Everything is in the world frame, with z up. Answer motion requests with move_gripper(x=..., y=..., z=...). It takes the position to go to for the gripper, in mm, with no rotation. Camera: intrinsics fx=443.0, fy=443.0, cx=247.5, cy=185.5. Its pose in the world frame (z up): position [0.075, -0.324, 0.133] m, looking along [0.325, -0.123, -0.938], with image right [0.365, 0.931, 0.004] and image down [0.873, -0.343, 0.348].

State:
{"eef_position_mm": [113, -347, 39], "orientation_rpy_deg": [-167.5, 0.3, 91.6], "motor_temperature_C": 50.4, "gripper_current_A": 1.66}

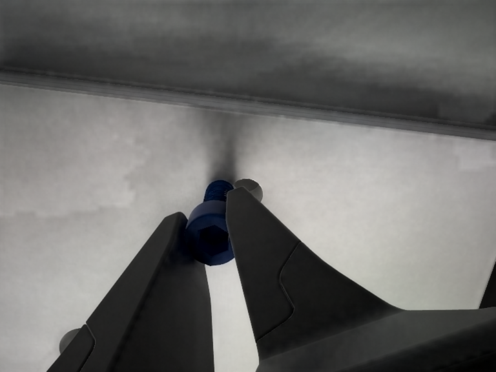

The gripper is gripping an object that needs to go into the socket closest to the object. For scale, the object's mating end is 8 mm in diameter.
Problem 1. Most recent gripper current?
1.66 A
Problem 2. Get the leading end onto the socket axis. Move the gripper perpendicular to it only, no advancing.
move_gripper(x=116, y=-341, z=39)
